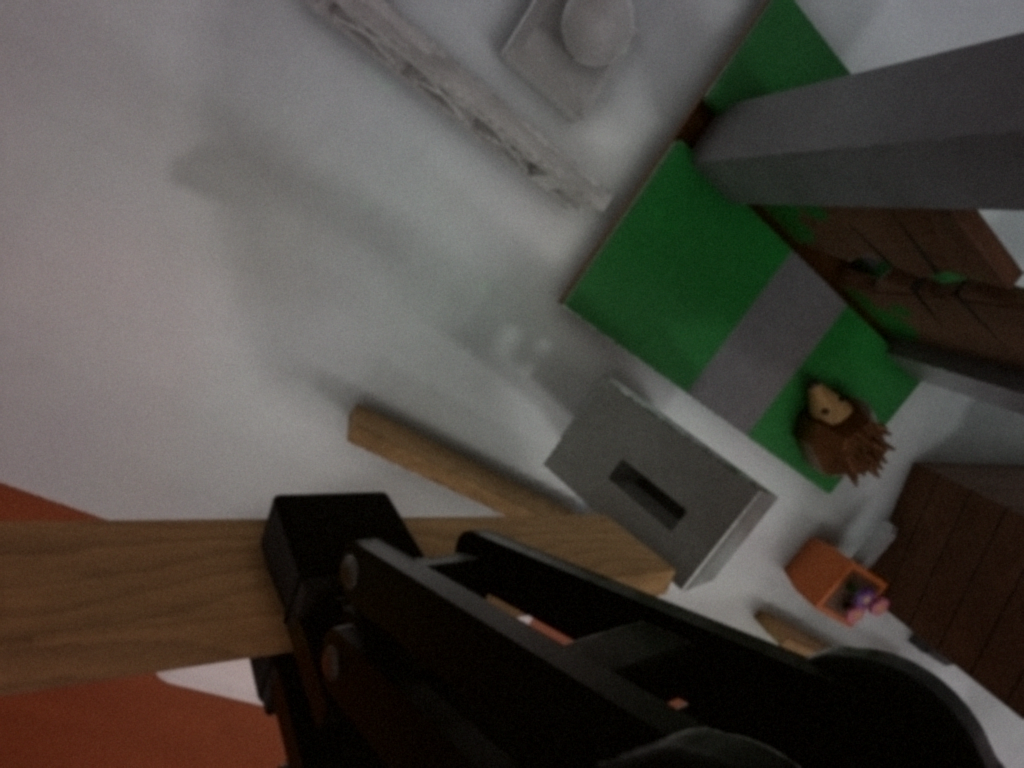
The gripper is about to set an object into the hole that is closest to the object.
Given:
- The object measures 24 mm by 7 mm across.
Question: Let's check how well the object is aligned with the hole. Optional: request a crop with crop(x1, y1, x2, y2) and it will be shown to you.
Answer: crop(520, 380, 870, 730)
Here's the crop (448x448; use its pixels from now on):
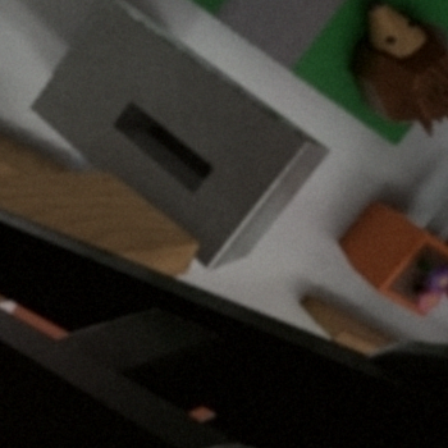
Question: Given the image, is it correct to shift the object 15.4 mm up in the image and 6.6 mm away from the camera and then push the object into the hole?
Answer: No. Tilt the object's tail end 21 degrees toward the camera, pivoting on its leading end. Turn it 10 degrees clockwise, as seen from its tail end. Then make that move, and push it straight in.
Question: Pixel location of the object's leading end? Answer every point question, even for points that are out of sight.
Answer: [146, 220]
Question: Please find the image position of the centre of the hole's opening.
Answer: [160, 145]
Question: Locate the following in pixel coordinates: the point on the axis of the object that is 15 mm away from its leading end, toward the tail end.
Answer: [89, 225]
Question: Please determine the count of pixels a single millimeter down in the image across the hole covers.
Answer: 4.3
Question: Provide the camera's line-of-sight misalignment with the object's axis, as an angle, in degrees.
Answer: 40 degrees
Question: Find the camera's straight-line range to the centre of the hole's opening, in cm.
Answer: 16.8 cm
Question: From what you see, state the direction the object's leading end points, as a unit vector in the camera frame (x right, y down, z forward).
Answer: [0.79, 0.14, 0.59]
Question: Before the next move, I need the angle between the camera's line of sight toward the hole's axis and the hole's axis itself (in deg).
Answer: 18 degrees
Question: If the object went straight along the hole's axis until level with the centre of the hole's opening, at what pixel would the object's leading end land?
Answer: [191, 215]
